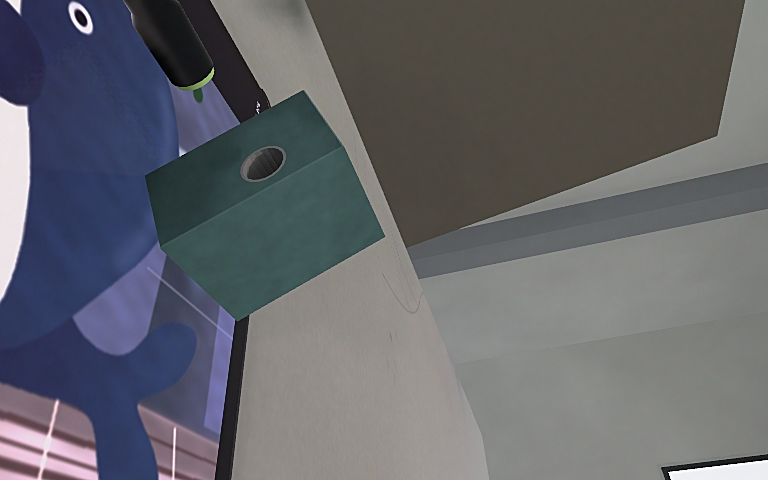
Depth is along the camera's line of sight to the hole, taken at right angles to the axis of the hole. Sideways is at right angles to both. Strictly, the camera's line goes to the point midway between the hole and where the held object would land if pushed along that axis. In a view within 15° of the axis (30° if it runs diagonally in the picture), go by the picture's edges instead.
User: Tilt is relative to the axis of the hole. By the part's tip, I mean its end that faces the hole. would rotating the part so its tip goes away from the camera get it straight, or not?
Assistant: no
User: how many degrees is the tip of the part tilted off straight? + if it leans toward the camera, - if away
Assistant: -6°
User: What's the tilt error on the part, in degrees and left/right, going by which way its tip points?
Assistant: 2° left
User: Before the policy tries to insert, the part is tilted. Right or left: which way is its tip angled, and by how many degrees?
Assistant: Left, 2 degrees
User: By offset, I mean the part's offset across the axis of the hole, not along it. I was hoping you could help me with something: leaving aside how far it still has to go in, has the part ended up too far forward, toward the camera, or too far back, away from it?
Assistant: forward
